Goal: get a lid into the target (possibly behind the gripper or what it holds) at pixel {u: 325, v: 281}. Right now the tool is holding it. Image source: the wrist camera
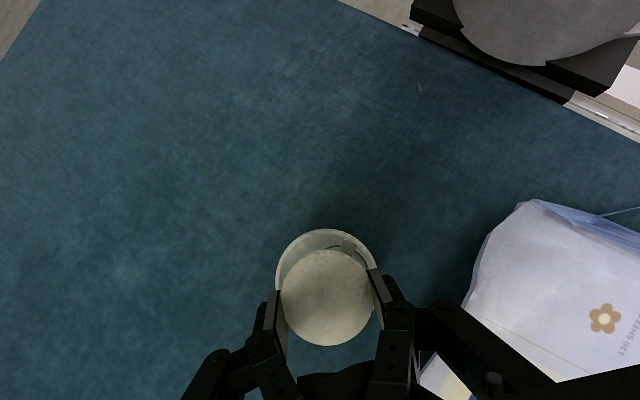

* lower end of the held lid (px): x=326, y=290
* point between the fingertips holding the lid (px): x=326, y=296
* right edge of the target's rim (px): x=375, y=283
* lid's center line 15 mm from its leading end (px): x=326, y=296
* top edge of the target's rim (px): x=325, y=232
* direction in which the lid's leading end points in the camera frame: [0.01, 0.05, 1.00]
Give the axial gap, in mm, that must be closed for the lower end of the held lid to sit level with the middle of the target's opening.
Unclear when looking along the axis: probably 0 to 22 mm. A look from the side would settle it.
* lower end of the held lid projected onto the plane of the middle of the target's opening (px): x=330, y=286
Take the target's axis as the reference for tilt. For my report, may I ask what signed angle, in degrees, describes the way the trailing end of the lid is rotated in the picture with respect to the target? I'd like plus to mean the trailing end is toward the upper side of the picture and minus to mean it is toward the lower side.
-4°
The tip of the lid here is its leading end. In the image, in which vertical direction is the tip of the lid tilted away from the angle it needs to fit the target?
Up
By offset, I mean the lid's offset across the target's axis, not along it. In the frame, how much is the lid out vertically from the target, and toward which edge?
3 mm, toward the bottom edge
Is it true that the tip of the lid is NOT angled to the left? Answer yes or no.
no
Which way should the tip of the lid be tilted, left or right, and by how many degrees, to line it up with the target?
Right, 10 degrees
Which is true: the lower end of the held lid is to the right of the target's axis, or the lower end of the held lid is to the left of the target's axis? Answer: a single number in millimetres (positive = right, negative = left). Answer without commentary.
3
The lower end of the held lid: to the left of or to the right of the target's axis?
right
